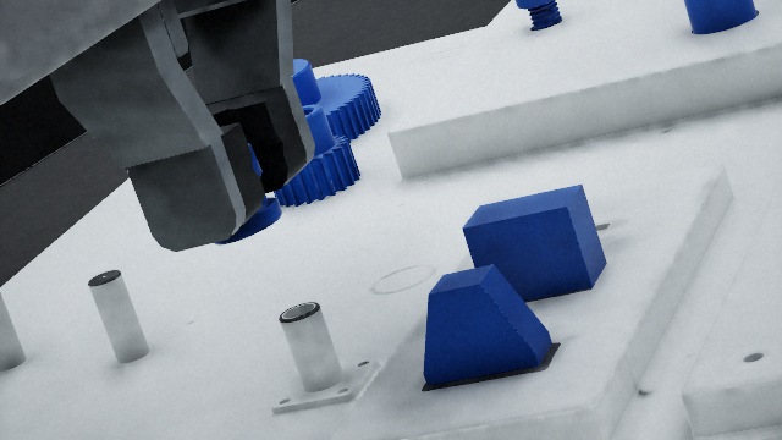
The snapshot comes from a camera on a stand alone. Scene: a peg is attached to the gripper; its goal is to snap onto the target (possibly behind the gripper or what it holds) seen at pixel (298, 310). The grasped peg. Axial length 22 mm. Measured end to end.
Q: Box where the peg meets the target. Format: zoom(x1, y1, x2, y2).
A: zoom(180, 170, 360, 350)
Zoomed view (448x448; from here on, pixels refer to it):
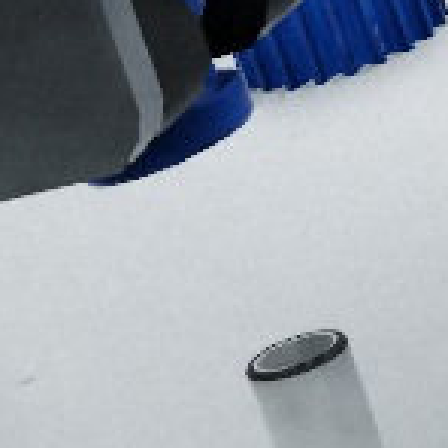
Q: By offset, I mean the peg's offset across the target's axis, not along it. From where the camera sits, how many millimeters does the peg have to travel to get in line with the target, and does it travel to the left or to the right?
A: 3.8 mm, to the right
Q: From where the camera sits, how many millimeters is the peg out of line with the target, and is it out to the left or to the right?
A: 3.8 mm, to the left
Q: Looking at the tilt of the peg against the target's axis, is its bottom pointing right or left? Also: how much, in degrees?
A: right, 3.9 deg
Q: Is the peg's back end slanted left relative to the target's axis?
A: yes
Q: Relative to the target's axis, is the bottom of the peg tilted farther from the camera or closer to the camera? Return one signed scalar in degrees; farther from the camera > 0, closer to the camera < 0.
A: -3.0
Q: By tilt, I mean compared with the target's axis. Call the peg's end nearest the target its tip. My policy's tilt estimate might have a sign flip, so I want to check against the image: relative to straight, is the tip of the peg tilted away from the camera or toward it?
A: The tip is tilted toward the camera.
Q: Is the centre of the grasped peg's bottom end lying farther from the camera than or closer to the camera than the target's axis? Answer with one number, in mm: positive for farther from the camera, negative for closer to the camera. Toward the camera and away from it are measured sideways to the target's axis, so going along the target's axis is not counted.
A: 1.1
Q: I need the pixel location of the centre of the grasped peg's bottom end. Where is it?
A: [169, 147]
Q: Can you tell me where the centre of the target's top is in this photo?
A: [295, 351]
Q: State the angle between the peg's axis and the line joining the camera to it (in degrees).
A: 78.5 deg
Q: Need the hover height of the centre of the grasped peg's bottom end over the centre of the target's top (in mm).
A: 18.4 mm
